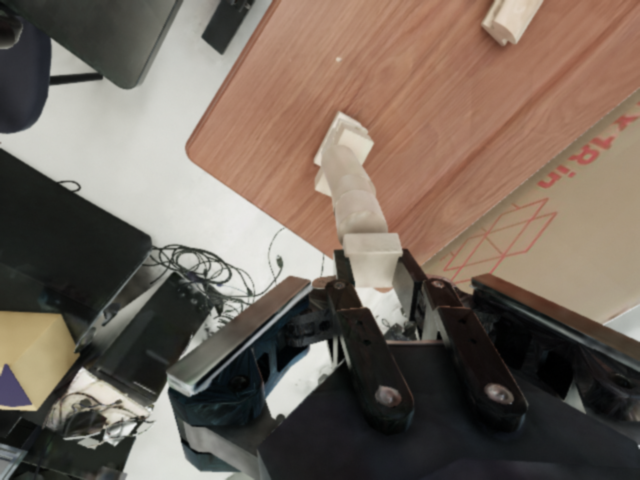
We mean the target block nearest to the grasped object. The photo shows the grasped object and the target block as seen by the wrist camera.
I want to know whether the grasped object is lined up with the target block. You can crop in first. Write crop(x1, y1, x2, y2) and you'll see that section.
crop(320, 180, 450, 310)
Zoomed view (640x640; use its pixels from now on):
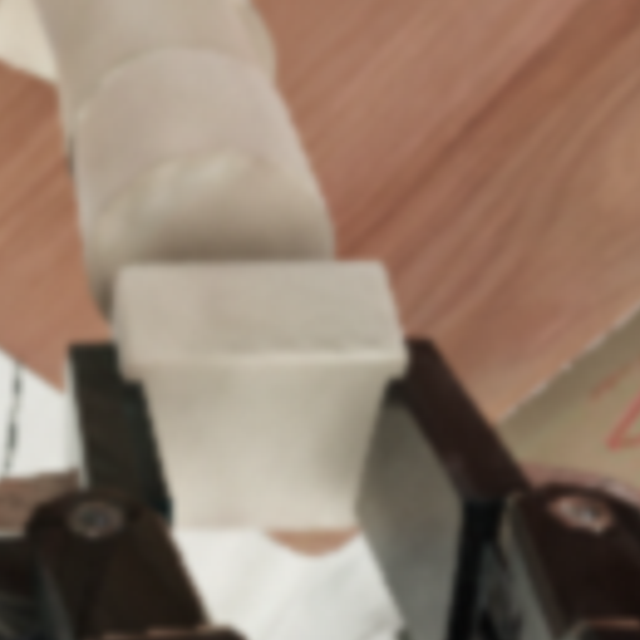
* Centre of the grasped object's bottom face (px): (234, 351)
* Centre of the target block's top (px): (211, 264)
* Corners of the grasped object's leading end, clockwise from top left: (113, 260), (383, 256), (342, 432), (103, 435)
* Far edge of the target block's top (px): (239, 363)
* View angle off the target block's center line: 31.1°
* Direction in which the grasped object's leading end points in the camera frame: [-0.01, -0.71, 0.70]
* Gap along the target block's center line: 4.6 mm
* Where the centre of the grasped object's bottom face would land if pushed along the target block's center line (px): (228, 330)
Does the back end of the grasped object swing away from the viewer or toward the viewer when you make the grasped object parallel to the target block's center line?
Toward
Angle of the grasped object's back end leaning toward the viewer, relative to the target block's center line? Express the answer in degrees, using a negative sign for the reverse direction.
-13.4
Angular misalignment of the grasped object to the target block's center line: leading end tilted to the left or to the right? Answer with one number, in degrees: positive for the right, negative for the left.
+4.7
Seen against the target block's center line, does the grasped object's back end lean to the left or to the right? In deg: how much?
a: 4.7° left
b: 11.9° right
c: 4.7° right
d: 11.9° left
a
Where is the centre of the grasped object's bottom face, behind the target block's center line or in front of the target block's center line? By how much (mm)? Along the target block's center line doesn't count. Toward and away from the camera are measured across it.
Behind, 9.4 mm
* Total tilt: 14.2°
